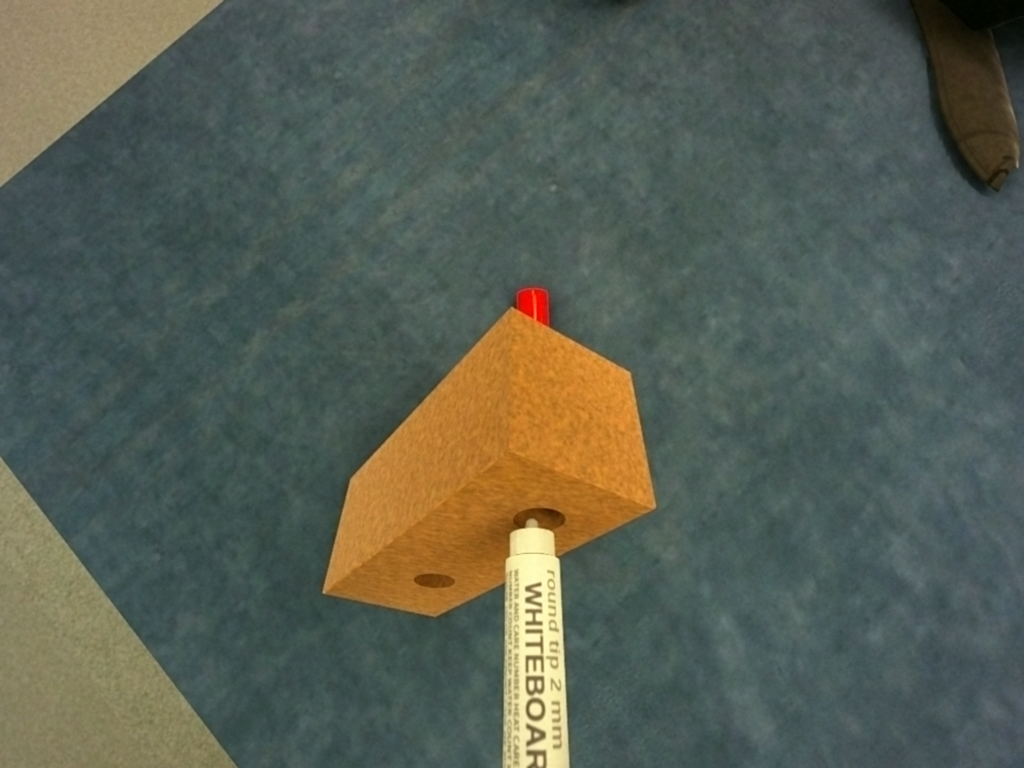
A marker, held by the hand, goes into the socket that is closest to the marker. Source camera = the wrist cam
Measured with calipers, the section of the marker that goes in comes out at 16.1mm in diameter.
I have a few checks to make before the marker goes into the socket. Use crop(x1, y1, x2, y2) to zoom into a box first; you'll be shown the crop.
crop(330, 408, 690, 768)
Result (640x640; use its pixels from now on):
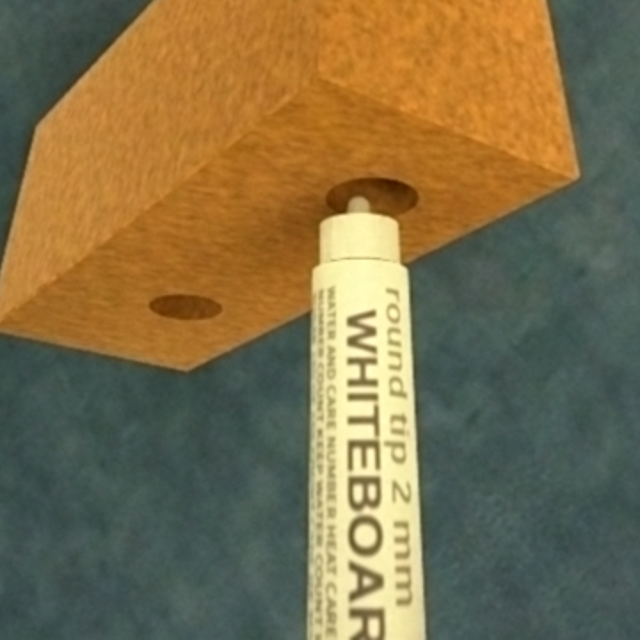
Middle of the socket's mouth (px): (372,199)
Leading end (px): (358,197)
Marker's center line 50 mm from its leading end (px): (364,532)
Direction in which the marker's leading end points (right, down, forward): [0.00, -0.83, 0.56]
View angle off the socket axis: 64°
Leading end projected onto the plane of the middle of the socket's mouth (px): (358,182)
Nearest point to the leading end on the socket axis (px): (372,213)

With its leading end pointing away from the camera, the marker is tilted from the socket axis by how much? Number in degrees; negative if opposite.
-7

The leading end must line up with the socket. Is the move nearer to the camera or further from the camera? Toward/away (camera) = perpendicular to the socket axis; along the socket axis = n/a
Further

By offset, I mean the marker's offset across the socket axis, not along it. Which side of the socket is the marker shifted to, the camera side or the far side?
The camera side, 7 mm.
